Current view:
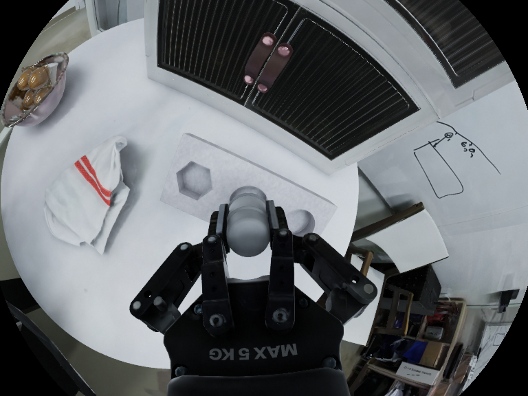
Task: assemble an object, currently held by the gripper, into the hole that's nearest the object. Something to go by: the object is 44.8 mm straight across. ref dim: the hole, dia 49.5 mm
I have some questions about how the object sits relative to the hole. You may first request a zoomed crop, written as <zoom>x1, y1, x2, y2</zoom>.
<zoom>170, 140, 340, 310</zoom>
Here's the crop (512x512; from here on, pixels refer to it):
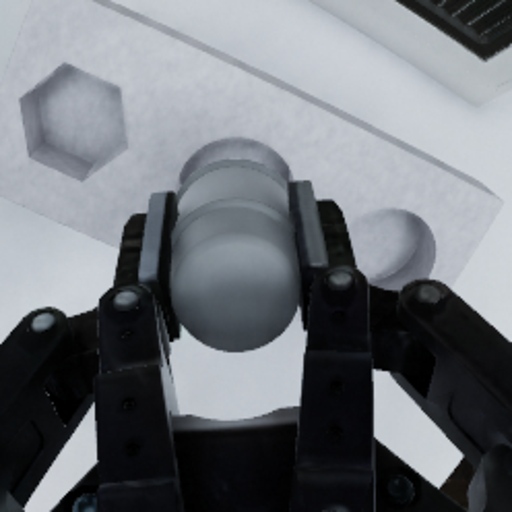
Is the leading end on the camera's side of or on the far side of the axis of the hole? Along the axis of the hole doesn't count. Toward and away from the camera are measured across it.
Camera's side
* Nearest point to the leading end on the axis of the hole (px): (238,239)
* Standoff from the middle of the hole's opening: 40.9 mm
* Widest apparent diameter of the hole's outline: 121 px
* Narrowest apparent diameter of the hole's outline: 112 px
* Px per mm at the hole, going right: 2.4
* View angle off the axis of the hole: 21°
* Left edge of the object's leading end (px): (169,227)
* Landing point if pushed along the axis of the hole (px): (233,182)
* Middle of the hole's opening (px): (235,196)
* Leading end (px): (235,224)
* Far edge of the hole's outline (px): (239,250)
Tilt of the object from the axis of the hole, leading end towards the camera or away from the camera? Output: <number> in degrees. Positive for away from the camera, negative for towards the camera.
11
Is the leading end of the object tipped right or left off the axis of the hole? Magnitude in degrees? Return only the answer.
0°
